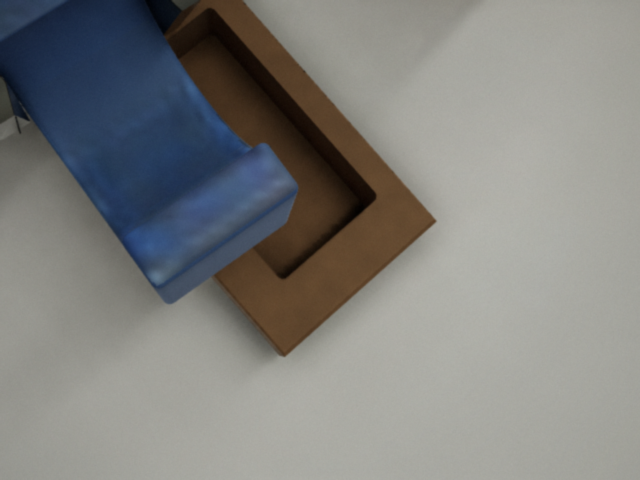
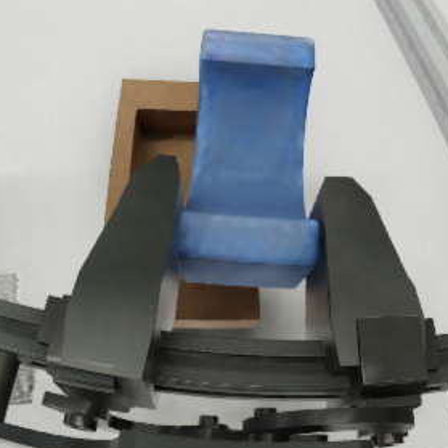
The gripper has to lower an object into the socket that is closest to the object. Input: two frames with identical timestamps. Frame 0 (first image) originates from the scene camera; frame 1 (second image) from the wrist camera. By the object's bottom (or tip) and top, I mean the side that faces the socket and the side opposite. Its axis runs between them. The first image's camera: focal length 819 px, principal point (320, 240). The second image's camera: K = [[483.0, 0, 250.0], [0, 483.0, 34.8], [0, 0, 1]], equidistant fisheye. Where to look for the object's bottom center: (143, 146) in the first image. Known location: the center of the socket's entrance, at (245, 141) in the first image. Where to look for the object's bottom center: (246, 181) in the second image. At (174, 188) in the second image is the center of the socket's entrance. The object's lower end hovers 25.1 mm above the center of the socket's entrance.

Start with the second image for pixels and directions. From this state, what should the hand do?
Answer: Swing the object's top 2° right and 3° farther from the camera, pivoting on its bottom. Roll it 5° counterclockwise, as seen from its top. Move the object 21.4 mm left and 7.1 mm farther from the camera. Then guide it straight in.
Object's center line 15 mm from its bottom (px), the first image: (134, 122)
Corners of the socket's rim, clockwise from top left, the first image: (110, 84), (210, 5), (379, 196), (282, 281)
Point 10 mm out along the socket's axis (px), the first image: (246, 130)
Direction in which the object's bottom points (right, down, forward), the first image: [-0.11, 0.18, 0.98]
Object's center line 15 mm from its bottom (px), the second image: (249, 159)
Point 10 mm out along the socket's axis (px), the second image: (173, 175)
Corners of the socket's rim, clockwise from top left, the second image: (136, 108), (220, 111), (222, 279), (121, 275)
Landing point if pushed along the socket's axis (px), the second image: (238, 212)
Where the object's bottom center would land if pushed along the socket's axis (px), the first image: (154, 171)
